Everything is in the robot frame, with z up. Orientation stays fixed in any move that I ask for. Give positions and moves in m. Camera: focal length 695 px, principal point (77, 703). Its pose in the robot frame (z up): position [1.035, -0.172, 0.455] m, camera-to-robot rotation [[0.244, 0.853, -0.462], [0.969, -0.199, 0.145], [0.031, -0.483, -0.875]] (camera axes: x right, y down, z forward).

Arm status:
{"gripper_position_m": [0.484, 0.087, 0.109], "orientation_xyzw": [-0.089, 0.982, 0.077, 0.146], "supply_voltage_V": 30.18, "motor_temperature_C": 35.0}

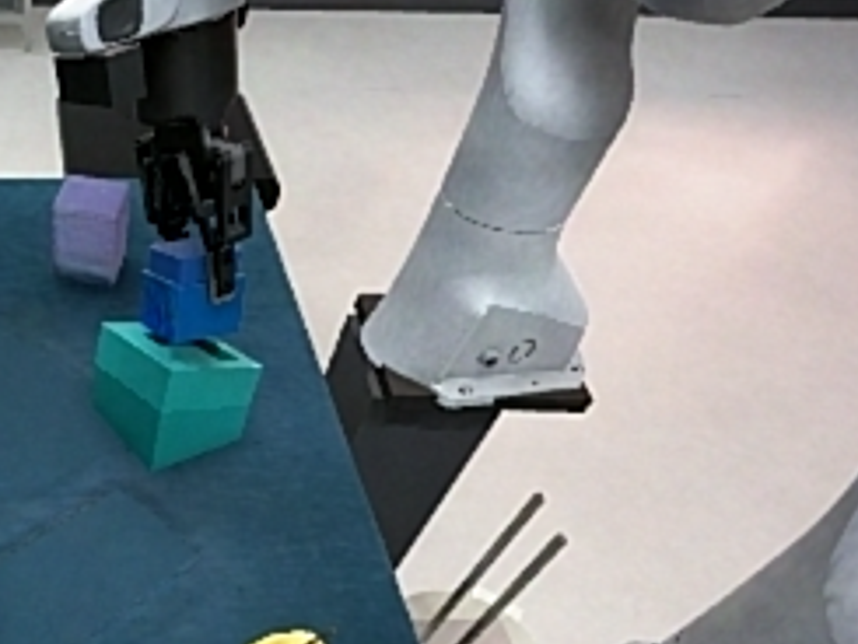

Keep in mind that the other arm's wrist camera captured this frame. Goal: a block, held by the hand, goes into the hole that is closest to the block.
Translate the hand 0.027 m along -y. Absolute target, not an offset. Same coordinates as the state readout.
[0.484, 0.060, 0.109]
